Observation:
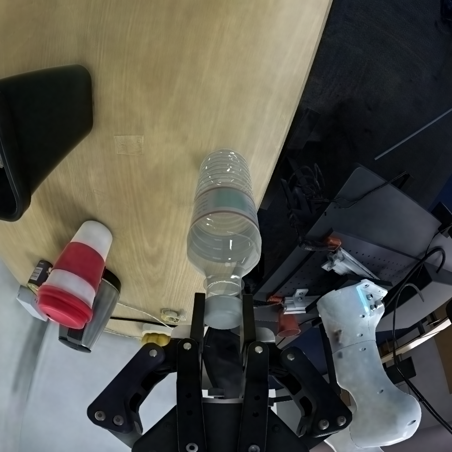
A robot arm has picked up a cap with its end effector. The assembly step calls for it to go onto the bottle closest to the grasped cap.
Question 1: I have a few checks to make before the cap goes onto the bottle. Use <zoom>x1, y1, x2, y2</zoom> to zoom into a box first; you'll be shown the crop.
<zoom>180, 270, 280, 370</zoom>
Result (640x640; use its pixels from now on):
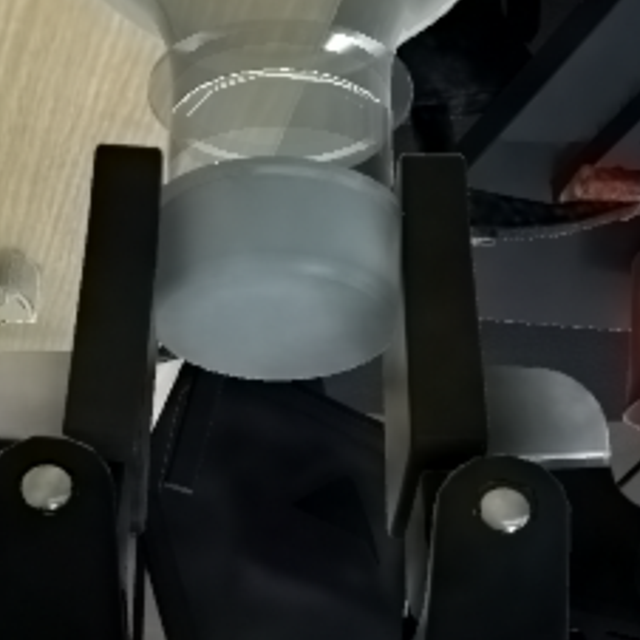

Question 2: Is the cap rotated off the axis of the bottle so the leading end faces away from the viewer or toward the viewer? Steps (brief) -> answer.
If it were straight, the cap would be seen about 63° from end-on
It's seen about 58° from end-on
Its tail end leans 63 - 58 = 5° toward the viewer, so its leading end points away from the viewer
=> Away
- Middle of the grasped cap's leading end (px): [276, 230]
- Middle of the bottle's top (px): [280, 128]
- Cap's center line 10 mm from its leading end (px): [274, 309]
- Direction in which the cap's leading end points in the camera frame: [0.01, -0.61, 0.79]
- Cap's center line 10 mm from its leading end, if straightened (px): [275, 313]
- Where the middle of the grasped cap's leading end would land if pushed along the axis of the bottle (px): [276, 126]
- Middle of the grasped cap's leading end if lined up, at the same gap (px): [279, 232]
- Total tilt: 6°
